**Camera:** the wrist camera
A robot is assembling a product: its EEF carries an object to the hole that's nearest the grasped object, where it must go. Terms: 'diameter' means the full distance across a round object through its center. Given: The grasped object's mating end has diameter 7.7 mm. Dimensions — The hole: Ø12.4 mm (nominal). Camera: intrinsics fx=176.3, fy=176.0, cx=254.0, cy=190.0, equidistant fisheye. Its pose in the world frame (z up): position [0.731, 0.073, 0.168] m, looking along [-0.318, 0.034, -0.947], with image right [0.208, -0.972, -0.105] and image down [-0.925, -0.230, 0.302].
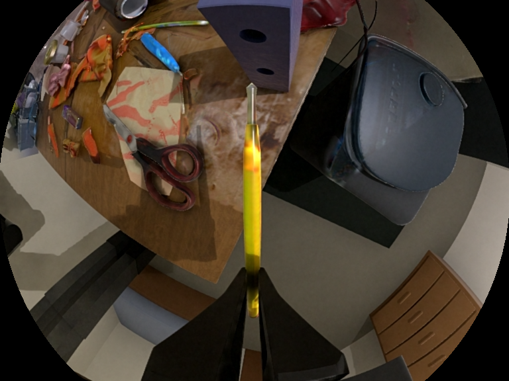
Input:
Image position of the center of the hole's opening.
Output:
(252, 36)
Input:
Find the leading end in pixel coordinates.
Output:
(251, 82)
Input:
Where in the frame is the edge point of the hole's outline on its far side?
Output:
(251, 42)
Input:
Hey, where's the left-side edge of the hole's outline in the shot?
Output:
(238, 33)
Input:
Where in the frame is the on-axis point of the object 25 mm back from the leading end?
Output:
(251, 139)
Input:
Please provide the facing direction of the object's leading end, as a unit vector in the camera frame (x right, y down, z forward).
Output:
[0.00, -0.94, -0.34]
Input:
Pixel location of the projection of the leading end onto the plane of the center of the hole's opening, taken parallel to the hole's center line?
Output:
(262, 38)
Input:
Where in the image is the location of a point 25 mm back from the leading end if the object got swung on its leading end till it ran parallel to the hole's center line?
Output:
(239, 138)
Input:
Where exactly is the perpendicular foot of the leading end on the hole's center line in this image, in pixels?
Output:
(241, 80)
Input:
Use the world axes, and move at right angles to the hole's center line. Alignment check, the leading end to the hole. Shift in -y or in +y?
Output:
+y
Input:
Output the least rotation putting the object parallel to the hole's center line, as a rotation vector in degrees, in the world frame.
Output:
[0, 2, -12]
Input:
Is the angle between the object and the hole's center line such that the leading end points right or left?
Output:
left
